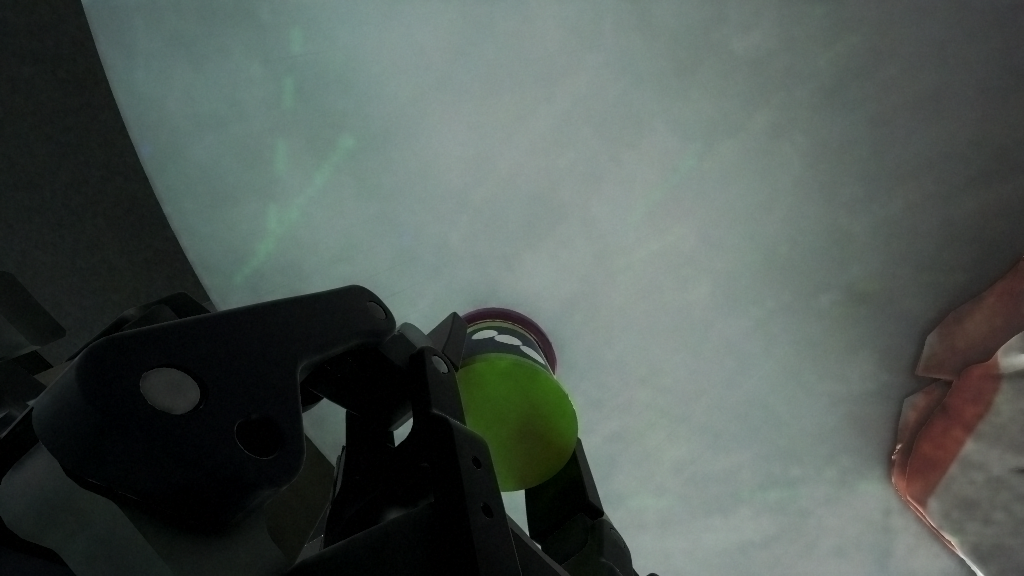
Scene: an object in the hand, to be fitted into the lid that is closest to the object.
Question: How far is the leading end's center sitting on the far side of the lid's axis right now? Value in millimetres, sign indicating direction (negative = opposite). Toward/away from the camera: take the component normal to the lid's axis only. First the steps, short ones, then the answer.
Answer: Leading end at (496, 362), lid at (496, 366)
Gap along the axis ≈ 4.9 mm
Pushed straight in, it lands at (497, 356)
Its miss has a component of 10.0 px towards the camera
Scale that way ≈ 2.19 px/mm
Offset = 10.0 / 2.19 = 4.6 mm
Answer: -4.6

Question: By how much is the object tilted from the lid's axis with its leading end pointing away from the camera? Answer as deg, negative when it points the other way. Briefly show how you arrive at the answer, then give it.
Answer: If it were straight, the object would be seen about 26° from end-on
It's seen about 25° from end-on
Its back end leans 26 - 25 = 1° towards the camera, so its leading end points away from the camera
Answer: +1

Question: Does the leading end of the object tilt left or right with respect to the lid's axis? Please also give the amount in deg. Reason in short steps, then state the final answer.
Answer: Leading end at (496, 362)
30 mm back along its center line: (495, 400)
If it were straight, that would be at (490, 400)
The difference has a component of 5.0 px right
At about 2.96 px/mm, that's 5.0 / 2.96 = 1.7 mm
Its back end leans asin(1.7 / 30) = 3° that way, so its leading end points left
Answer: 3 deg left
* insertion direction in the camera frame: [0.03, -0.27, 0.96]
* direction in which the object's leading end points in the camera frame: [-0.02, -0.27, 0.96]
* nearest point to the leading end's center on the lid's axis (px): (495, 372)
